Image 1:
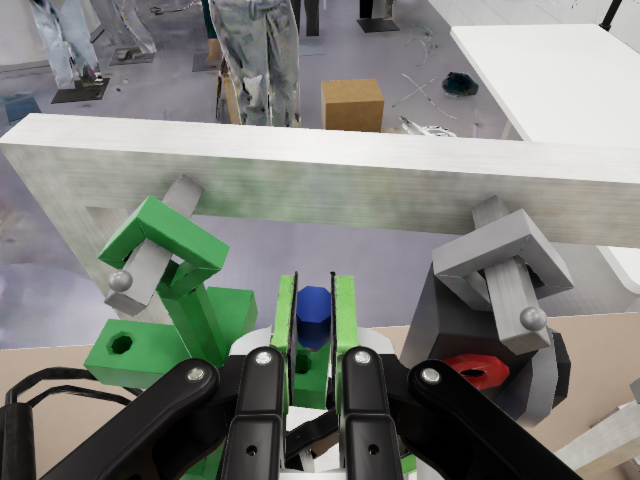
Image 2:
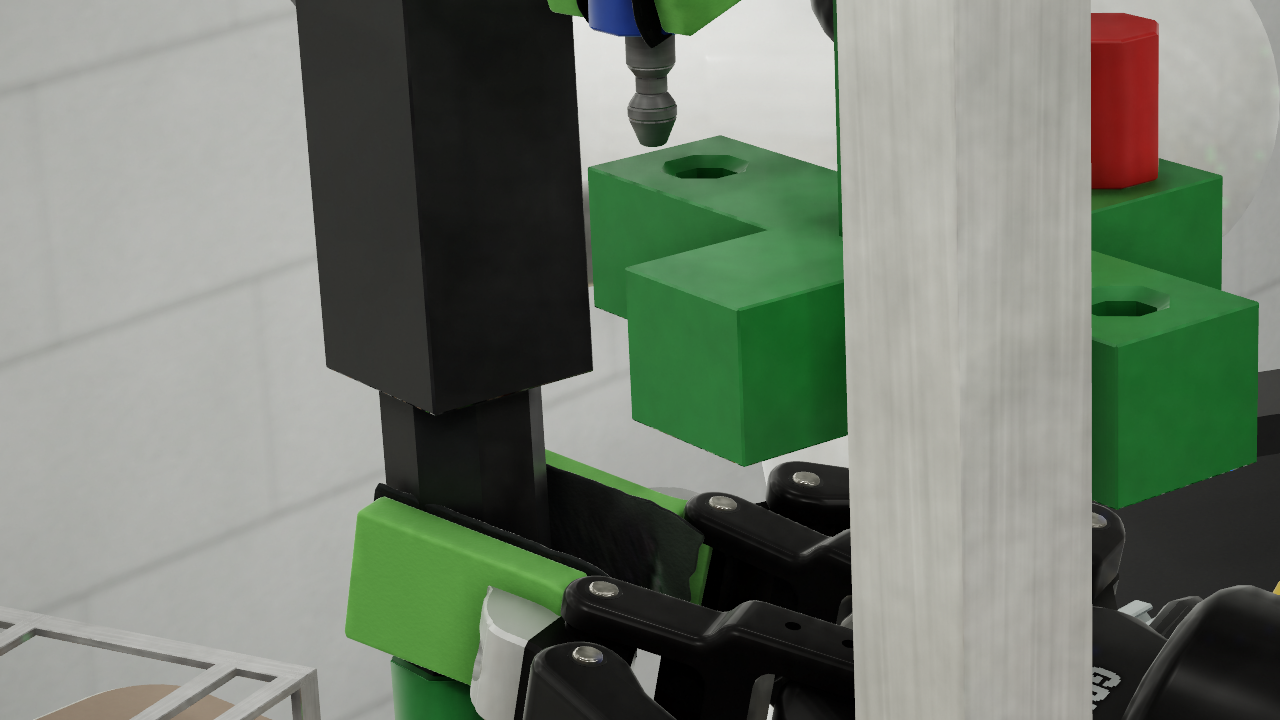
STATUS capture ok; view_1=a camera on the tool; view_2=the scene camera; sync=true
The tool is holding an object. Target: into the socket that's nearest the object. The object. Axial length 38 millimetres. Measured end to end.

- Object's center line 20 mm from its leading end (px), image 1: (313, 327)
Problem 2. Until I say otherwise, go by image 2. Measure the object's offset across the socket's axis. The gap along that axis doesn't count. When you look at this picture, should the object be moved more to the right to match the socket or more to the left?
right
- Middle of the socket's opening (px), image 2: (704, 166)
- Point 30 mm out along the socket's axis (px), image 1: (298, 327)
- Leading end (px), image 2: (653, 144)
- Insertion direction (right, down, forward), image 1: [0.00, 0.68, 0.73]
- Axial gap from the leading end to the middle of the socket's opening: 3.3 mm
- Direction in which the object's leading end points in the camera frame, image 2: [0.03, 0.96, 0.29]
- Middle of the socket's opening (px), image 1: (301, 362)
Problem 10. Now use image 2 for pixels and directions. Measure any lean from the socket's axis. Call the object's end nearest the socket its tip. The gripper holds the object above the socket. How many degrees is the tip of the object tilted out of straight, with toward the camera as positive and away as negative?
+2°
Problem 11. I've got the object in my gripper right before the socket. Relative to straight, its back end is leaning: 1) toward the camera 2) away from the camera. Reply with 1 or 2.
2
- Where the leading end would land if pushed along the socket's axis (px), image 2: (654, 167)
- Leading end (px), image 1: (313, 349)
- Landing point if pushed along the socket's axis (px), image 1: (313, 352)
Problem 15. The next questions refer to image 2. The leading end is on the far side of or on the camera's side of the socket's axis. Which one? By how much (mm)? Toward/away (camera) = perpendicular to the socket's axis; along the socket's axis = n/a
0.7 mm to the far side
